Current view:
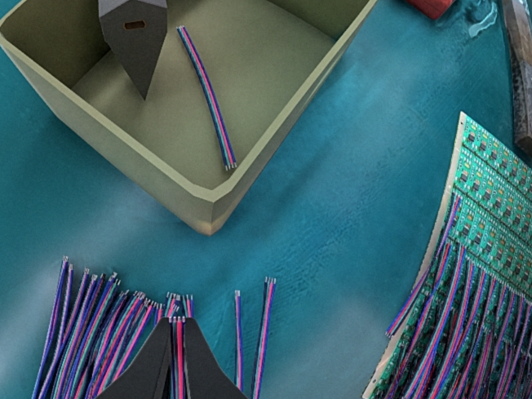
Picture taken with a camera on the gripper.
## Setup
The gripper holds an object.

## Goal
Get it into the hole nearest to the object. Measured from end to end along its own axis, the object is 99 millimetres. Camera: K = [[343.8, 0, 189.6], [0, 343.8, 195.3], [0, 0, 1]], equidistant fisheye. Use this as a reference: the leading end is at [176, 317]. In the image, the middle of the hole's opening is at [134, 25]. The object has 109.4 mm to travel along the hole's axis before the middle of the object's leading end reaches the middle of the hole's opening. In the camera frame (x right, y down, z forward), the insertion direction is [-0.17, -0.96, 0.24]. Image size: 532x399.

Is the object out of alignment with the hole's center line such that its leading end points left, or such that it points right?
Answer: right
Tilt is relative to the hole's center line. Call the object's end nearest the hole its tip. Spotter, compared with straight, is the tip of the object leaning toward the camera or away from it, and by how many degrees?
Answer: Toward the camera, 44°
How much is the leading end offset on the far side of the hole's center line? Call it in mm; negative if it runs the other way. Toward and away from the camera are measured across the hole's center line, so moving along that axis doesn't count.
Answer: -2.8
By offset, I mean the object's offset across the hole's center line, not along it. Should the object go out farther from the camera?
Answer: Yes
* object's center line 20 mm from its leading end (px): [176, 355]
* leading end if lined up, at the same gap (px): [177, 316]
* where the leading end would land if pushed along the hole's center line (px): [133, 20]
